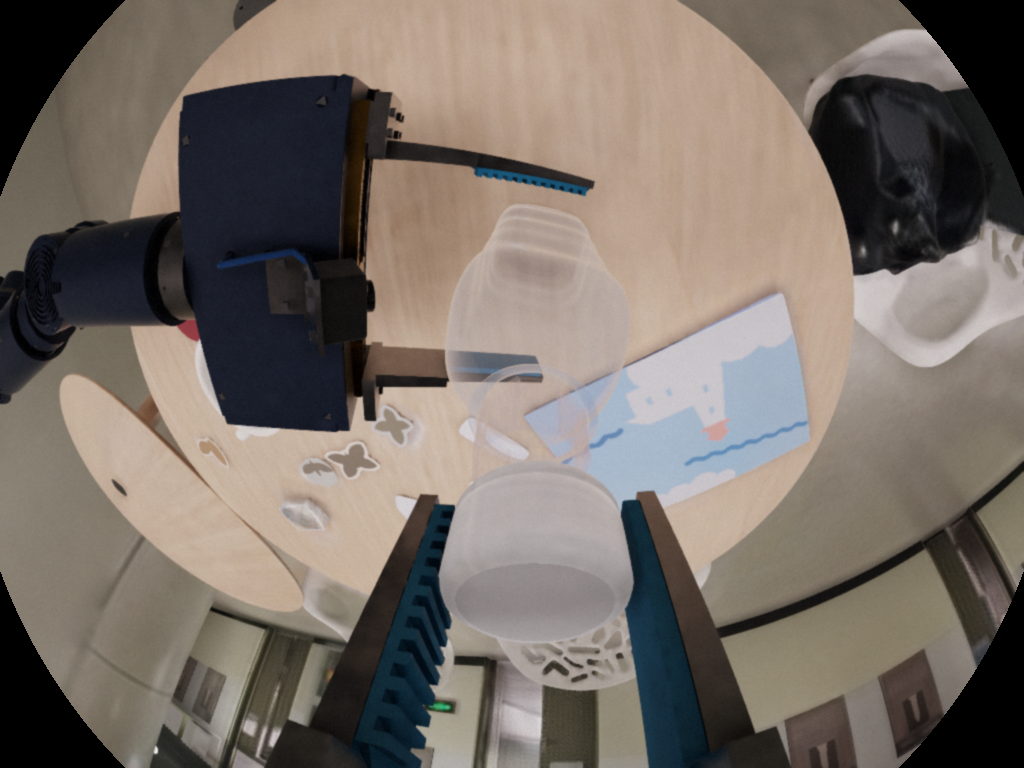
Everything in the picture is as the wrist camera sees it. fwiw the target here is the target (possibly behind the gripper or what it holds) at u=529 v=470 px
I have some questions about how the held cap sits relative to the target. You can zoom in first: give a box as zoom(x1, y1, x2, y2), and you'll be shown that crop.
zoom(340, 320, 630, 610)
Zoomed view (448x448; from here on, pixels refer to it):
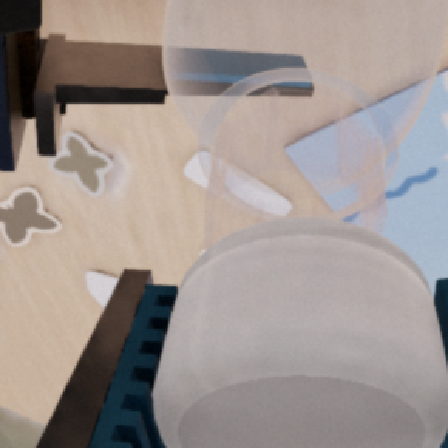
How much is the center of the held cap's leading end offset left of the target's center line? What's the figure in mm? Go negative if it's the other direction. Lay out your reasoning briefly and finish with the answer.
Leading end at (304, 304), target at (293, 232)
Gap along the axis ≈ 11.7 mm
Pushed straight on, it lands at (306, 240)
Its miss has a component of 13.7 px right
Scale that way ≈ 6.91 px/mm
Offset = 13.7 / 6.91 = 2.0 mm
So: -2.0
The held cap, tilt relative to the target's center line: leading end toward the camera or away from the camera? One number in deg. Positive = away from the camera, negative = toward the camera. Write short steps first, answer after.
Leading end at (304, 304)
20 mm back along its center line: (301, 433)
If it were straight, that would be at (299, 444)
The difference has a component of 9.5 px toward the camera
At about 3.4 px/mm, that's 9.5 / 3.4 = 2.8 mm
Its tail end leans asin(2.8 / 20) = 8° that way, so its leading end points away from the camera
So: 8
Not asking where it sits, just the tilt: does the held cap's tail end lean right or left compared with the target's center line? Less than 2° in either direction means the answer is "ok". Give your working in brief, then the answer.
Leading end at (304, 304)
20 mm back along its center line: (301, 433)
If it were straight, that would be at (299, 444)
The difference has a component of 1.4 px right
At about 9.2 px/mm, that's 1.4 / 9.2 = 0.2 mm
Its tail end leans asin(0.2 / 20) = 1° that way, so its leading end points left
So: ok
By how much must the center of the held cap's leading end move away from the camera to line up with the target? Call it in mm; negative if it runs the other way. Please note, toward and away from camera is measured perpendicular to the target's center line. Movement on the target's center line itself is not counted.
-1.6
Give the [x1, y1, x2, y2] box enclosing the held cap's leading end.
[185, 209, 424, 375]
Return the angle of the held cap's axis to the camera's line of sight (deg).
46
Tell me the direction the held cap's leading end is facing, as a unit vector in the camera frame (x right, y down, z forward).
[0.06, -0.43, 0.90]
